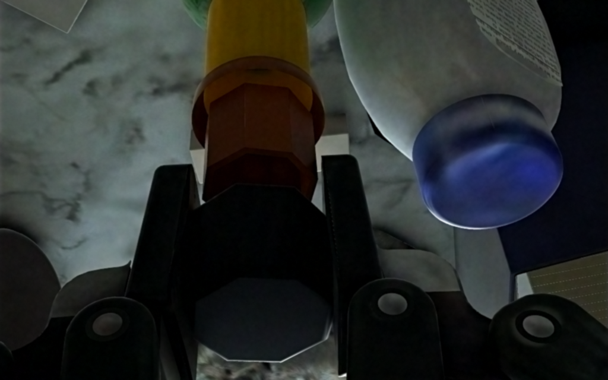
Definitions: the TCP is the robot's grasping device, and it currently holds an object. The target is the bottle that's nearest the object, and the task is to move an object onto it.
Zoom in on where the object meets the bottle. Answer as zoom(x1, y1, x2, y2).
zoom(80, 60, 400, 380)
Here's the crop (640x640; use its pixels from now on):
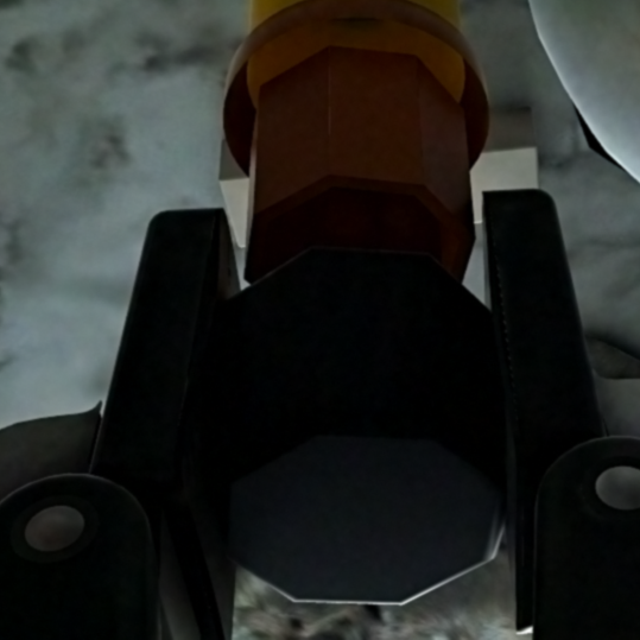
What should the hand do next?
Tilt the object's rear end 4° further from the camera, pivoting on its leading end. Move the object 6.6 mm nearer to the camera. Then slide it straight on.
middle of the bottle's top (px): [358, 258]
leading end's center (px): [356, 339]
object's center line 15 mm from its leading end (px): [359, 463]
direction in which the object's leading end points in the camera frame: [-0.06, -0.67, 0.74]
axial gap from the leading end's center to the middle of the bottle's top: 4.2 mm
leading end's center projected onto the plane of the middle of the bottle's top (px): [356, 306]
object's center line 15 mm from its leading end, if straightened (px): [358, 471]
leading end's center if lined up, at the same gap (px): [359, 292]
